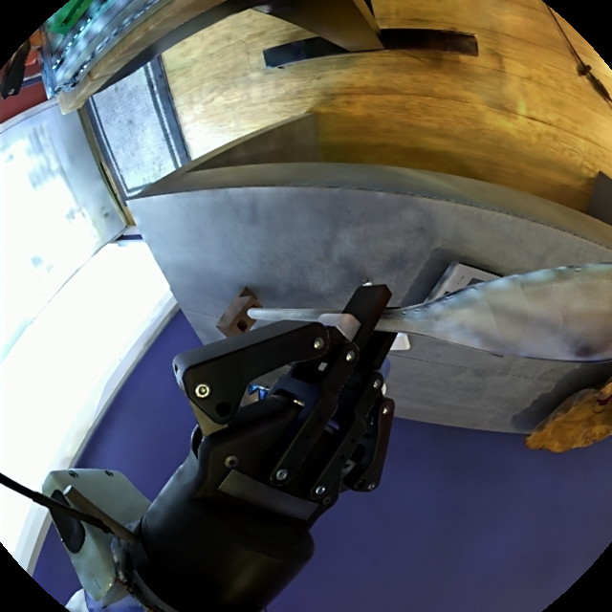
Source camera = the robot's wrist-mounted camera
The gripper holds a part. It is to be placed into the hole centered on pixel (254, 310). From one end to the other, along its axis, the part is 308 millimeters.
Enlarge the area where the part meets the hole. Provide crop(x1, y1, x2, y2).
crop(180, 260, 280, 360)
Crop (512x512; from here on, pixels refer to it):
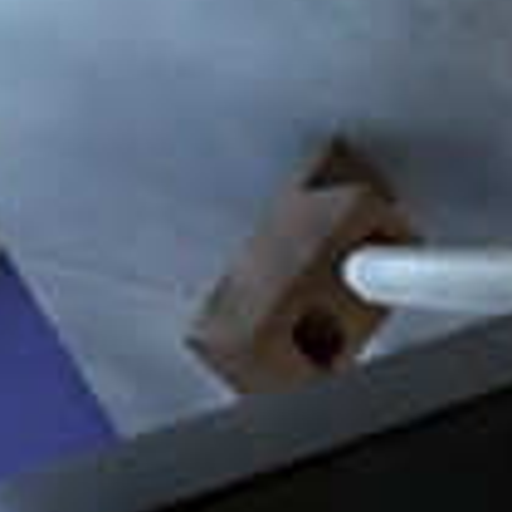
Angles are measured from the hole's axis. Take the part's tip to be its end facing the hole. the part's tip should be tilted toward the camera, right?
yes
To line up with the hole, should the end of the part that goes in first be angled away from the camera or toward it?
toward
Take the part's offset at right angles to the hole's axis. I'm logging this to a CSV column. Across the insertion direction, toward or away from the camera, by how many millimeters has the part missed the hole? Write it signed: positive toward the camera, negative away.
16.7
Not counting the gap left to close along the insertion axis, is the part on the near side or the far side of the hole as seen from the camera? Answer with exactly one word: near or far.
near
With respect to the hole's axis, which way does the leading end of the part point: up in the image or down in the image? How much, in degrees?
1° up
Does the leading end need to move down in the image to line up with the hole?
No
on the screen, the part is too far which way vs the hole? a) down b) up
a
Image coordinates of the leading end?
(367, 274)
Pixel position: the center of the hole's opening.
(380, 257)
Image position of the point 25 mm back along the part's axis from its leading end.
(419, 274)
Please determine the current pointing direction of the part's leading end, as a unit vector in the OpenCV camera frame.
[-0.57, 0.02, 0.82]
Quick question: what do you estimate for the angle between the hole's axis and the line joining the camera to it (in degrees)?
31
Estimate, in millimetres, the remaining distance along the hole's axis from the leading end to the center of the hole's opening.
21.8 mm
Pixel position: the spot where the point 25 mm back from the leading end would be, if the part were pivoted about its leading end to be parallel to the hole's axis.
(434, 272)
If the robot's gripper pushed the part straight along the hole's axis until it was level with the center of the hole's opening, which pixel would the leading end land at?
(317, 276)
